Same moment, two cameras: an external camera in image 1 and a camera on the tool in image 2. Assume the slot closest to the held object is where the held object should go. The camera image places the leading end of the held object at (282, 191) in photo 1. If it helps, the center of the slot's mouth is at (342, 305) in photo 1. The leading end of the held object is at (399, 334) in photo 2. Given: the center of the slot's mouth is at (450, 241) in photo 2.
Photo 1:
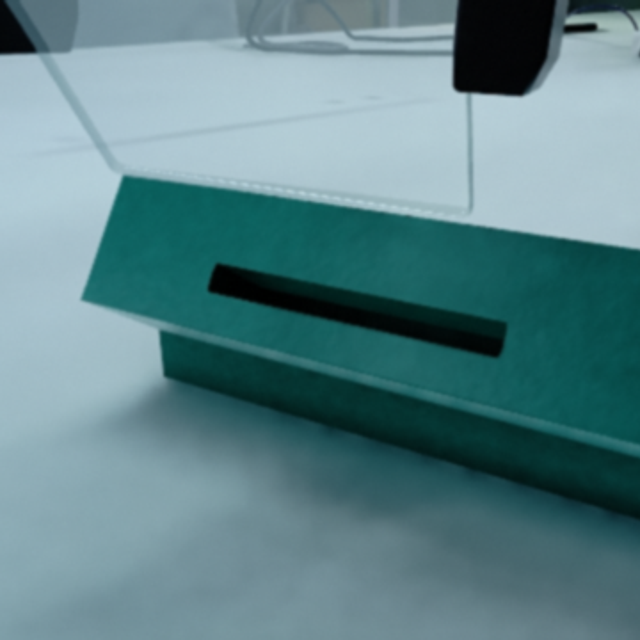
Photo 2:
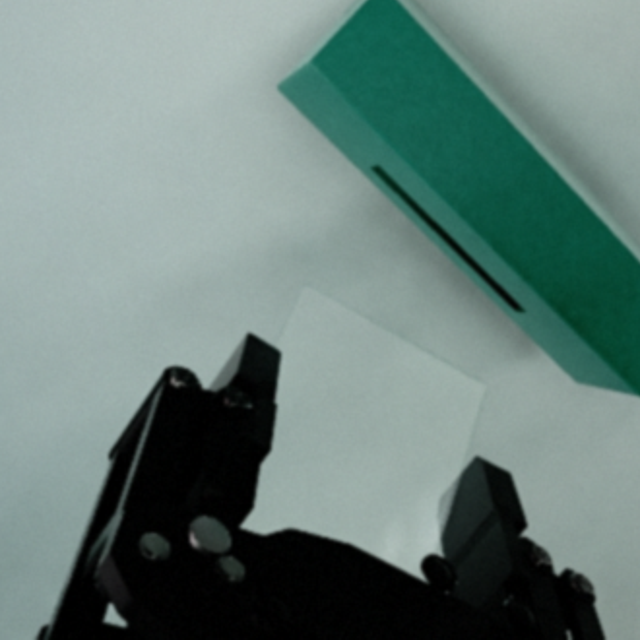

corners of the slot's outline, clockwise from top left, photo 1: (215, 262), (509, 322), (499, 358), (206, 291)
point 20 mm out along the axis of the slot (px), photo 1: (285, 269)
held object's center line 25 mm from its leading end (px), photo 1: (231, 47)
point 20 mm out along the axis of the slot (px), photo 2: (402, 303)
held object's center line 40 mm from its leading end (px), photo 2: (335, 503)
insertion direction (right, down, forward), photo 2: [0.60, -0.74, 0.30]
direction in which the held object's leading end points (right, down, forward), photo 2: [0.33, -0.79, 0.51]
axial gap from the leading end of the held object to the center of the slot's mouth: 28.0 mm
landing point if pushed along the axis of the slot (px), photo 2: (469, 243)
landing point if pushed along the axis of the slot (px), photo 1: (362, 256)
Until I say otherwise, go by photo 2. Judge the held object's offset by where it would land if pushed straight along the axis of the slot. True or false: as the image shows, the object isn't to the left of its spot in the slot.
True
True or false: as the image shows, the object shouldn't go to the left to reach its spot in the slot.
False
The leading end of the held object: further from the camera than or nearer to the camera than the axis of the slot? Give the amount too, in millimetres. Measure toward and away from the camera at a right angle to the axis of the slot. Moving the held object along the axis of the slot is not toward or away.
nearer, 7.9 mm
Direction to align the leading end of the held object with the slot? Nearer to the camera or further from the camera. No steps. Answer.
further
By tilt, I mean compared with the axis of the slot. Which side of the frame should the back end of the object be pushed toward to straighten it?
Left
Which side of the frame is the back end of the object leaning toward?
Right
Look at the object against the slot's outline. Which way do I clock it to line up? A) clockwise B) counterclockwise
A
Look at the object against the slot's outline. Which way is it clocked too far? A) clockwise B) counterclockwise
B
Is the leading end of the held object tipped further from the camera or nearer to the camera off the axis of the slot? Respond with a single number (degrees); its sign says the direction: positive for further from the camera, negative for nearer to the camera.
13
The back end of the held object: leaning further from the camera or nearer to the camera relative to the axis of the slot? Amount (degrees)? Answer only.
nearer, 13°
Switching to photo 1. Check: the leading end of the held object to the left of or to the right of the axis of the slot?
right
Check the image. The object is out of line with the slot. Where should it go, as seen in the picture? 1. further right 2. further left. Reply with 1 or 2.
2
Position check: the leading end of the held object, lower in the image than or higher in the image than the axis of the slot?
higher
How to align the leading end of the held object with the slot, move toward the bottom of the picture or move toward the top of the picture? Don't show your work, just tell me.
down
